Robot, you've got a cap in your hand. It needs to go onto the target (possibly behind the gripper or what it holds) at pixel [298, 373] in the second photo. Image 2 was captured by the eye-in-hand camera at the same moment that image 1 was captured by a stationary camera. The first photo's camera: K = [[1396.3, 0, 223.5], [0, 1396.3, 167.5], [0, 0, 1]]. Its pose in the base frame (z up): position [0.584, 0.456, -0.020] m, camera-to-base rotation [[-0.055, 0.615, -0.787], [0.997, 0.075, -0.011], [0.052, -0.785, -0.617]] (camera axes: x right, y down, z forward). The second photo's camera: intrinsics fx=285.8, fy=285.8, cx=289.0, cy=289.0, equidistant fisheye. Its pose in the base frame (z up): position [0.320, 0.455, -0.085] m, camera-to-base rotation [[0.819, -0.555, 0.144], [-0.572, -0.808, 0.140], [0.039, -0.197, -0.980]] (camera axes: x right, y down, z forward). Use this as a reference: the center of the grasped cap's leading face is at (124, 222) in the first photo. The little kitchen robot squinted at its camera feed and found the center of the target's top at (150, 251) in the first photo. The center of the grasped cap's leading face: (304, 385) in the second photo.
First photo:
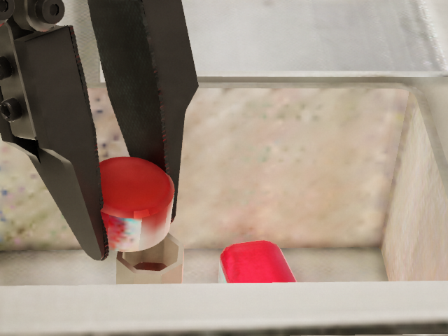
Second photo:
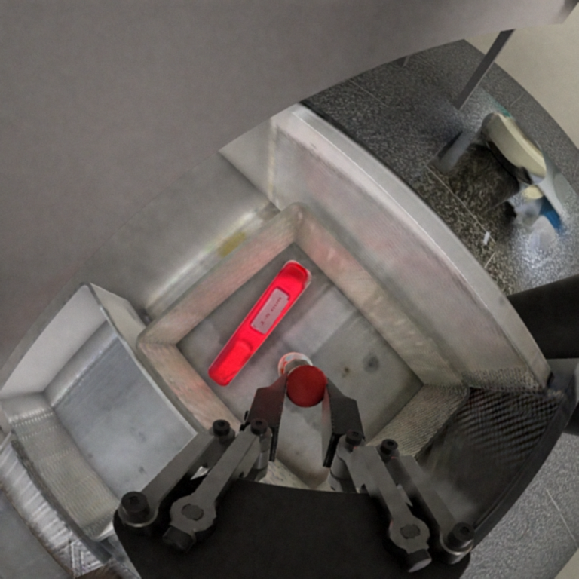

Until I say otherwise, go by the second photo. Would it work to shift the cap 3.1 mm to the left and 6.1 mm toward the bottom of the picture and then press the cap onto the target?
No. That move goes the wrong way. Swing the cap's tail end 4° toward the bottom of the picture, pivoting on its leading end. Move the cap 3.1 mm to the left and 6.1 mm toward the top of the picture. Then push it straight on.
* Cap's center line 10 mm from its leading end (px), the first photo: (127, 191)
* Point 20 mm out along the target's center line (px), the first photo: (151, 190)
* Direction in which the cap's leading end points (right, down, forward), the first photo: [-0.11, 0.76, 0.63]
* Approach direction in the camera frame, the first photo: [-0.05, 0.78, 0.62]
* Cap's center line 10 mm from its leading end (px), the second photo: (306, 386)
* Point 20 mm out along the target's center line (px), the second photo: (301, 376)
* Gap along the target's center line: 8.4 mm
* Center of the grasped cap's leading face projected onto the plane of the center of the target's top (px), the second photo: (303, 383)
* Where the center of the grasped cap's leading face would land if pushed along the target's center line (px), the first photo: (124, 247)
